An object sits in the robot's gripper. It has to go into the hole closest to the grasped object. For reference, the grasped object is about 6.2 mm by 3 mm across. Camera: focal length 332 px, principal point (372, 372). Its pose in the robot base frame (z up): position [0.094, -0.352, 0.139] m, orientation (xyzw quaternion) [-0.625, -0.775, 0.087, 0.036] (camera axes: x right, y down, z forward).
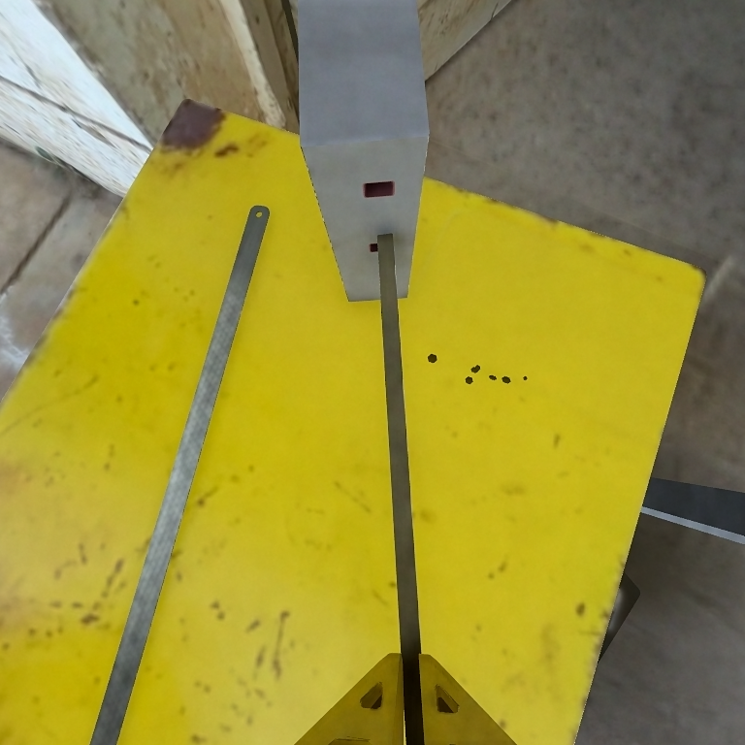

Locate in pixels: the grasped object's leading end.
(385, 235)
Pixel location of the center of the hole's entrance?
(381, 247)
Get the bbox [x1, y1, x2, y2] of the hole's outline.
[369, 242, 392, 252]
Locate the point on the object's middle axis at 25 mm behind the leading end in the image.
(388, 295)
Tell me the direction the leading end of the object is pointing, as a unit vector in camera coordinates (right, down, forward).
[-0.05, -0.98, 0.20]
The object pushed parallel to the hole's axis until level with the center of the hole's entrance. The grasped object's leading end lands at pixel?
(384, 233)
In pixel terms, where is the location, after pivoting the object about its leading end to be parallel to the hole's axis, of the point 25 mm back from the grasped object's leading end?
(389, 296)
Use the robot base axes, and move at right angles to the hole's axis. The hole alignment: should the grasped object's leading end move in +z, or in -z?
-z
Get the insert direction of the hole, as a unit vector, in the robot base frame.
[-0.96, -0.27, 0.00]
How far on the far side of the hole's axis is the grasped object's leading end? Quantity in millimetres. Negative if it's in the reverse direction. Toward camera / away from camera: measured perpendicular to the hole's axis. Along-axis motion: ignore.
-9.7
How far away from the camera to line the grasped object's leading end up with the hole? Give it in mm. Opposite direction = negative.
9.7
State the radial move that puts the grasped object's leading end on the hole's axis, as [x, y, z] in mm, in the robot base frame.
[0.5, -1.6, -9.7]
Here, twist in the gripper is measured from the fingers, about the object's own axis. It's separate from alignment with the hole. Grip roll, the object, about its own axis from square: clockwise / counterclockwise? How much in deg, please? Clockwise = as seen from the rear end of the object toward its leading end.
Can't tell exactly from this view: somewhere between 8.0° clockwise and 21.0° counterclockwise. A closer look or another angle would help.
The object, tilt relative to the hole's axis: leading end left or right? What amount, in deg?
0.1° right
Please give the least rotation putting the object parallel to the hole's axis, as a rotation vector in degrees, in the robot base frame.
[0, 1, 0]
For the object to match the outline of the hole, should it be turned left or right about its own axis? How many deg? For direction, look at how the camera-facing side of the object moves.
Hard to tell from this view: somewhere between 18.0° left and 11.0° right. I'd look again from closer, or from another side.
